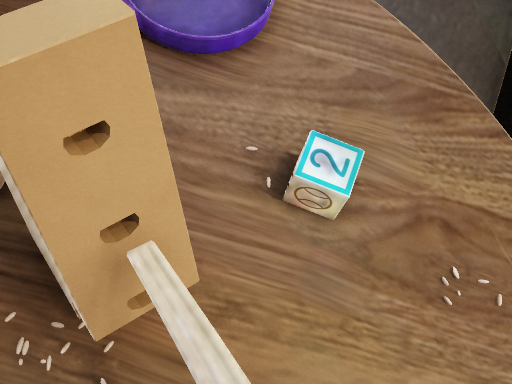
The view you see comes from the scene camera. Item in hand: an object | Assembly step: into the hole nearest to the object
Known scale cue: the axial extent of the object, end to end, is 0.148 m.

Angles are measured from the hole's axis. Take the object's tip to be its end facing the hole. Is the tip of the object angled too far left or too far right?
Too far right

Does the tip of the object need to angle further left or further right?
Further left

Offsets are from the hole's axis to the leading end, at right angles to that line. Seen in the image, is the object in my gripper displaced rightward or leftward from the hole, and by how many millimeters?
Rightward, 1.7 mm
